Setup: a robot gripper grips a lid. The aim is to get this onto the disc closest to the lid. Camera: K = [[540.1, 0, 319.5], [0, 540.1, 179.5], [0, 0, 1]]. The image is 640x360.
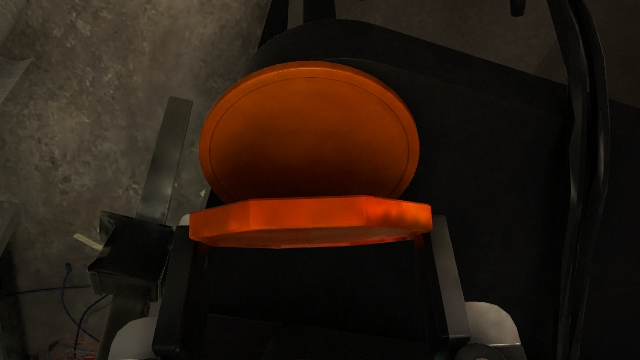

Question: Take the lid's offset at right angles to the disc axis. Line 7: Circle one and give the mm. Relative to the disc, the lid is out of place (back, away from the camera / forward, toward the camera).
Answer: Back, away from the camera, 4.3 mm
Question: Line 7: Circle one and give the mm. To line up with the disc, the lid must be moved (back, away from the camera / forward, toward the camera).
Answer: Forward, toward the camera, 4.3 mm
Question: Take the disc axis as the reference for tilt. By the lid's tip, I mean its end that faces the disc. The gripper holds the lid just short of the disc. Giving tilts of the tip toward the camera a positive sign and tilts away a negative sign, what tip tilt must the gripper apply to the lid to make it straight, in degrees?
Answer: -34°
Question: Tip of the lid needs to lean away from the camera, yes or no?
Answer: Yes
